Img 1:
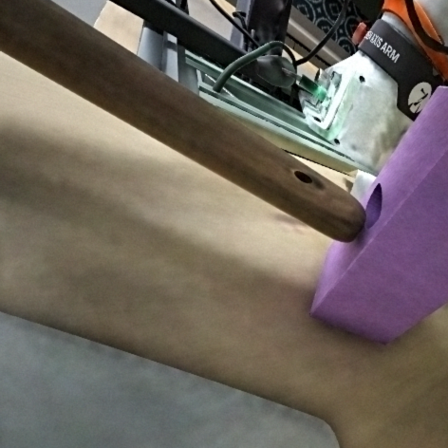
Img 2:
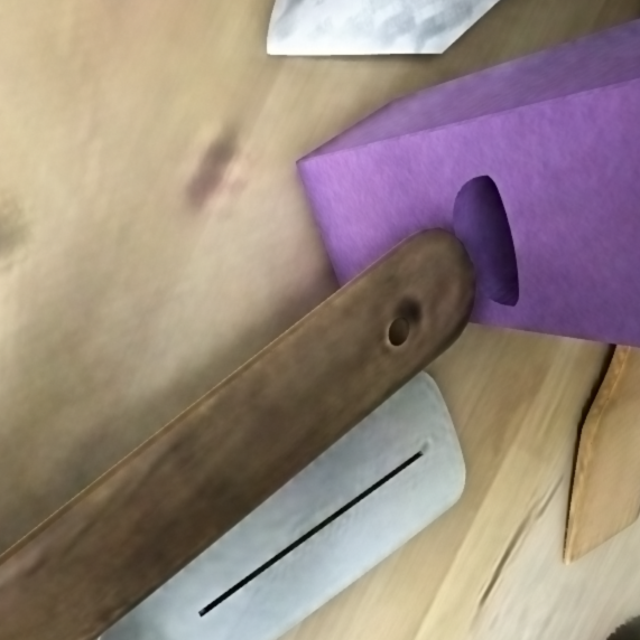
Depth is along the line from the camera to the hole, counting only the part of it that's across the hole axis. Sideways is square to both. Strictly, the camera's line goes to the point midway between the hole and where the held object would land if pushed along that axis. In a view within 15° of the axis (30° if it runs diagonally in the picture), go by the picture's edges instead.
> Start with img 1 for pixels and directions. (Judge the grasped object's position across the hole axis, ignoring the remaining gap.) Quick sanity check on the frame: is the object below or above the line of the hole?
Below
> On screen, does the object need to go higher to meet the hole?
Yes
